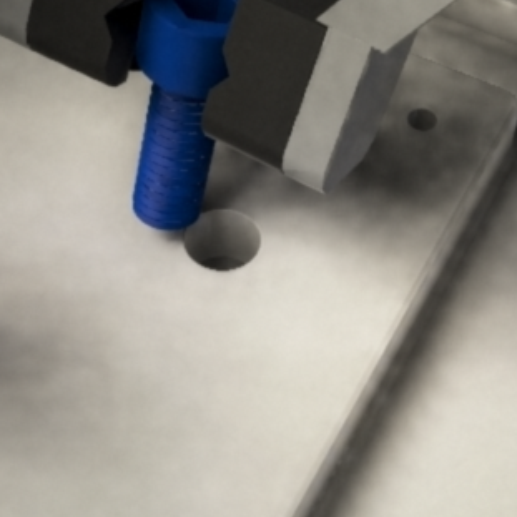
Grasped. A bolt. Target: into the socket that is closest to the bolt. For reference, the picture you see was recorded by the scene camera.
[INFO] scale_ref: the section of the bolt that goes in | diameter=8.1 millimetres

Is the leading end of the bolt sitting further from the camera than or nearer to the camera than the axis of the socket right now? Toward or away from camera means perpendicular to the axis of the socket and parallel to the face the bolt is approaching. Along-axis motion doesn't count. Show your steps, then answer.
Leading end at (165, 208), socket at (222, 238)
Gap along the axis ≈ 2.0 mm
Pushed straight in, it lands at (166, 218)
Its miss has a component of 21.0 px further from the camera
Scale that way ≈ 6.66 px/mm
Offset = 21.0 / 6.66 = 3.2 mm
Answer: further
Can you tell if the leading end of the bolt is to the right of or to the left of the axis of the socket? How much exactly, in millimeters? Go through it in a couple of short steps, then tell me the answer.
Leading end at (165, 208), socket at (222, 238)
Gap along the axis ≈ 2.0 mm
Pushed straight in, it lands at (166, 218)
Its miss has a component of 55.7 px to the left
Scale that way ≈ 8.51 px/mm
Offset = 55.7 / 8.51 = 6.5 mm
Answer: left, 6.5 mm
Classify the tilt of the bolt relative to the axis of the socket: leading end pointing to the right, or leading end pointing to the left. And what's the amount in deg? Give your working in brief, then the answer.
Leading end at (165, 208)
20 mm back along its center line: (193, 67)
If it were straight, that would be at (160, 88)
The difference has a component of 33.0 px to the right
At about 9.42 px/mm, that's 33.0 / 9.42 = 3.5 mm
Its top leans asin(3.5 / 20) = 10° that way, so its leading end points to the left
Answer: left, 10°
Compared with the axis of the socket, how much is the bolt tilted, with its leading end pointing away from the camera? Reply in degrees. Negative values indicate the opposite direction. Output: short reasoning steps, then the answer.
If it were straight, the bolt would be seen about 39° from end-on
It's seen about 51° from end-on
Its top leans 51 - 39 = 12° further from the camera, so its leading end points nearer to the camera
Answer: -12
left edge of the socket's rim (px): (184, 239)
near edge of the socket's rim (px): (223, 269)
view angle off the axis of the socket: 38°
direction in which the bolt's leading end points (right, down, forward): [-0.24, 0.71, 0.66]
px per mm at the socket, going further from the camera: 6.7
